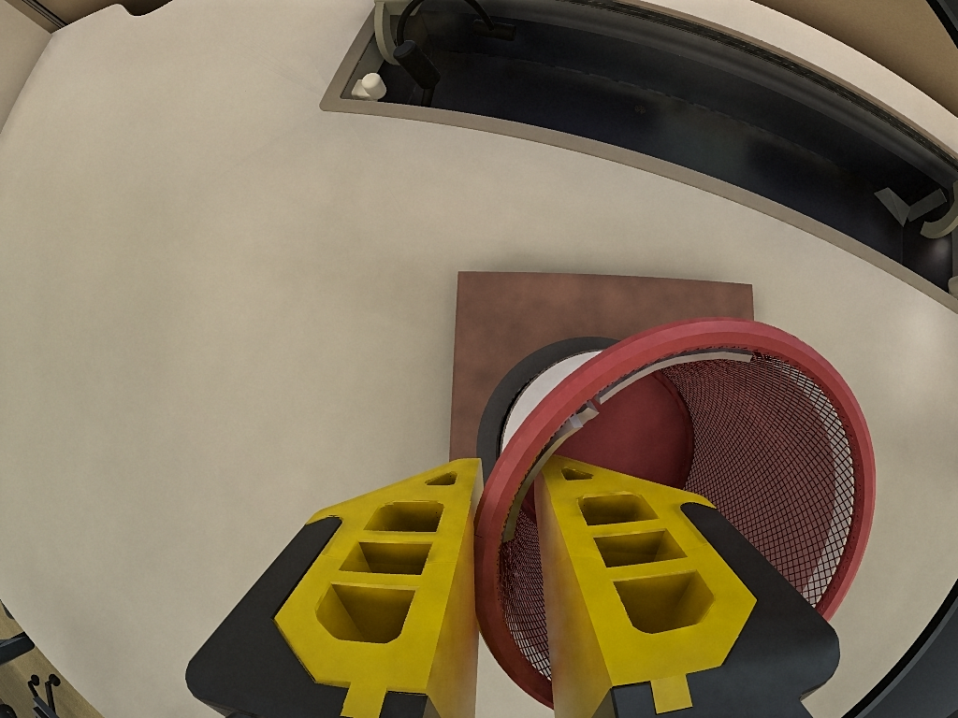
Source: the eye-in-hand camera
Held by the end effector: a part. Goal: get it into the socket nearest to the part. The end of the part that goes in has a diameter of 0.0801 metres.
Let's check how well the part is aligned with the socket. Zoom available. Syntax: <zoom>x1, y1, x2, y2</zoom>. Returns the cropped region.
<zoom>420, 180, 820, 580</zoom>
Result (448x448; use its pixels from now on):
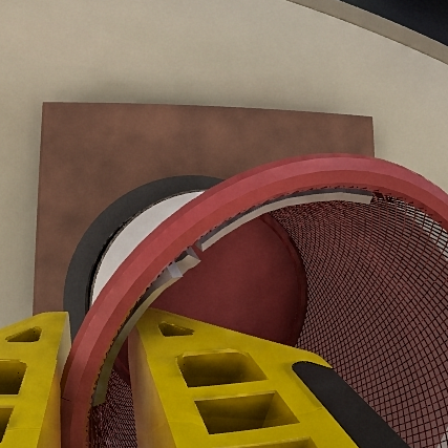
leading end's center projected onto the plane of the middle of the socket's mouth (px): (198, 299)
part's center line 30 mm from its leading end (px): (226, 326)

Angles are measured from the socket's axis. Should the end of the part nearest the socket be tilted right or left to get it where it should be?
right

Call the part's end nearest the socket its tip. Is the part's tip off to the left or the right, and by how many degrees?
The left, 5°
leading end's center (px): (204, 304)
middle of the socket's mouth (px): (191, 303)
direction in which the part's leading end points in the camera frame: [0.04, -0.03, 1.00]
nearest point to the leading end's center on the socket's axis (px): (195, 309)

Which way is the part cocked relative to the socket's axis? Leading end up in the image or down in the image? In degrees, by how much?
up, 6°

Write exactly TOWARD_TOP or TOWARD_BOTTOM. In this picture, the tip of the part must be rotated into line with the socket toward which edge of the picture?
TOWARD_BOTTOM

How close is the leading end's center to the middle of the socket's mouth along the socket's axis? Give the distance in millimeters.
Hard to tell when looking along the axis: about 0 to 19 mm. A look from the side would settle it.

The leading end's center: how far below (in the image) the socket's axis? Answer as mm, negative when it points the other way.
-1.8

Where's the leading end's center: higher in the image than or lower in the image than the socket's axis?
higher
